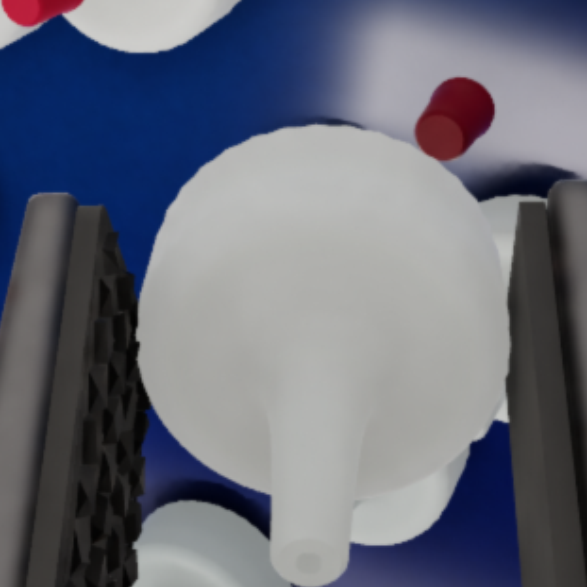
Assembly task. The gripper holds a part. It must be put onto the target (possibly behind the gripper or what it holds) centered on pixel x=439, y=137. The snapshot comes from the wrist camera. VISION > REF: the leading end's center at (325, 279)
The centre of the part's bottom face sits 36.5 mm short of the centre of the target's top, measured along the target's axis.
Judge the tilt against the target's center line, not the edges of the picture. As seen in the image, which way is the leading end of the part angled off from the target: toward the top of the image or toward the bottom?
top
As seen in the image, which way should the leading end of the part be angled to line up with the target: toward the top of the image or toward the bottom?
bottom
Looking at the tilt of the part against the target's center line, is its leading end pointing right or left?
left
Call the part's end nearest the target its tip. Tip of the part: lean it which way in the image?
Right
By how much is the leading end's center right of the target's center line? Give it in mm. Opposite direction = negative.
0
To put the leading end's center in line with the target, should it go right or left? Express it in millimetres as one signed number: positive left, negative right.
0
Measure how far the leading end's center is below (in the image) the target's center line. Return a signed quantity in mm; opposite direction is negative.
0
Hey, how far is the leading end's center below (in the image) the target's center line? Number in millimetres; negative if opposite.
0
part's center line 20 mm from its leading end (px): (317, 409)
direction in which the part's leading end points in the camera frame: [0.05, -0.43, 0.90]
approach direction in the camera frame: [0.38, -0.38, 0.84]
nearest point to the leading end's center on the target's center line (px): (328, 282)
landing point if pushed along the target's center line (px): (437, 135)
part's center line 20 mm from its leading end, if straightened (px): (237, 392)
